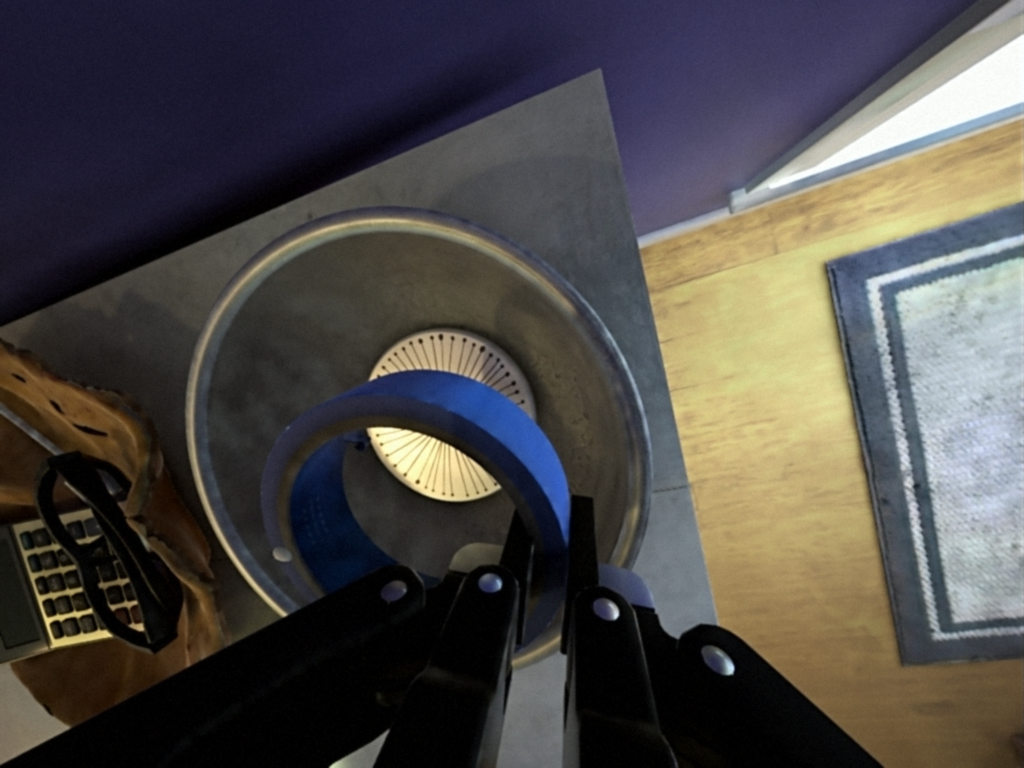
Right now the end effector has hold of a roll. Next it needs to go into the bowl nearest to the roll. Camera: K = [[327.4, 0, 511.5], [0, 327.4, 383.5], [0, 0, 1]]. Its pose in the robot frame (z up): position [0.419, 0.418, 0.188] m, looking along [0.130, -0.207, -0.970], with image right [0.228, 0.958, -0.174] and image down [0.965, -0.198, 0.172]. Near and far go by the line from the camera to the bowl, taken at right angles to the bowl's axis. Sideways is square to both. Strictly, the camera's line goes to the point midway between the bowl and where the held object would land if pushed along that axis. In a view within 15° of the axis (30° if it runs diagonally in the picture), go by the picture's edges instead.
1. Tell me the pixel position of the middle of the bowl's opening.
(389, 474)
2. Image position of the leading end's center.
(437, 495)
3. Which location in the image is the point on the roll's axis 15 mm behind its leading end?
(418, 524)
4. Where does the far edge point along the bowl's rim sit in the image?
(271, 598)
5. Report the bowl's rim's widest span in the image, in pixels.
476 px
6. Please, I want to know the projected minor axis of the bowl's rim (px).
410 px
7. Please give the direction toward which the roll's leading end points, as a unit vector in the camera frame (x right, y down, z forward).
[0.18, -0.28, 0.94]
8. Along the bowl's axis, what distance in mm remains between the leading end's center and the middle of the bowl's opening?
9.1 mm
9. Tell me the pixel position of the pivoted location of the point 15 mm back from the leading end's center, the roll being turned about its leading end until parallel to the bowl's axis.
(418, 519)
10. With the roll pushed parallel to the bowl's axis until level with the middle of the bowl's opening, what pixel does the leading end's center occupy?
(446, 484)
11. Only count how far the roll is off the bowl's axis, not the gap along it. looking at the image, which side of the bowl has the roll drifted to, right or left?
right
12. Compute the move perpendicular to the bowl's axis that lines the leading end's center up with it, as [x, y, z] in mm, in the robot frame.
[-7.4, -22.7, 0.0]
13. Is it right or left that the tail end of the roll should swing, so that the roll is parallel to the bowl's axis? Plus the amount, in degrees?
Left, 4.0 degrees
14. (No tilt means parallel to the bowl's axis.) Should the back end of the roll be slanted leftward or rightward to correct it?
It should be slanted leftward.
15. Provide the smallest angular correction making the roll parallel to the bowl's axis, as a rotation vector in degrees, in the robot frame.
[-2, -6, 0]
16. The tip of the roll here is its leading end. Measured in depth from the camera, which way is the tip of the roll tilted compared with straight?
Toward the camera
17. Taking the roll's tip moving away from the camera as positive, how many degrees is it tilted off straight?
-4.7°
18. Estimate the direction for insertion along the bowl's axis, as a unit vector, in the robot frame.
[0.00, 0.00, -1.00]
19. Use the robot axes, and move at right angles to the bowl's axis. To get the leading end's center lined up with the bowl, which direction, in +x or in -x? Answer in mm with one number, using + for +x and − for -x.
-7.4
